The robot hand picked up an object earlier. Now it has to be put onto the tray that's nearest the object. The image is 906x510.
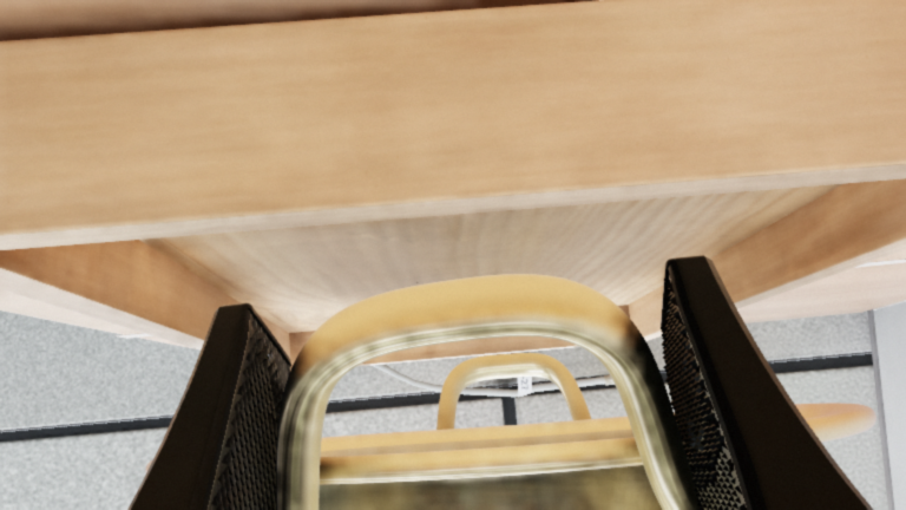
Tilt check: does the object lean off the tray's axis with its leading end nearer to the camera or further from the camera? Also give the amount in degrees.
Nearer, 1°
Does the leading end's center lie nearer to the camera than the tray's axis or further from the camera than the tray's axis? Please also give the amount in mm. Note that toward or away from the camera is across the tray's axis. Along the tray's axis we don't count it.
Hard to tell from this view: probably between 12 mm nearer and 1 mm further. I'd look again from closer, or from another side.
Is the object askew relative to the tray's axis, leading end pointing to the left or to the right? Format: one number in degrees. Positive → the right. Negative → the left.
1
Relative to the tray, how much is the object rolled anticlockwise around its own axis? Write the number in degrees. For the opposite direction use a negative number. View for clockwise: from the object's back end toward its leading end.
7
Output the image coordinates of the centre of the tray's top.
(485, 321)
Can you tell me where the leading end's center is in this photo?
(493, 333)
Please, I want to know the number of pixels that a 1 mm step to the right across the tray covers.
3.7
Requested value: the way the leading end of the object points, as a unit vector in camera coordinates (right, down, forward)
[-0.08, -0.98, 0.18]
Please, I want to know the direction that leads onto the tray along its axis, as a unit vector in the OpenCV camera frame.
[-0.09, -0.98, 0.19]
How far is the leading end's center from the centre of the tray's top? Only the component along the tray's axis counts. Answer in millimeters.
4 mm
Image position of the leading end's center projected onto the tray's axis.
(486, 336)
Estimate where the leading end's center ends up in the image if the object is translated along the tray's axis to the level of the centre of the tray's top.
(491, 317)
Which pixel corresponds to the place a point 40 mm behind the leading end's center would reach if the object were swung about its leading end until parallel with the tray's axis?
(508, 493)
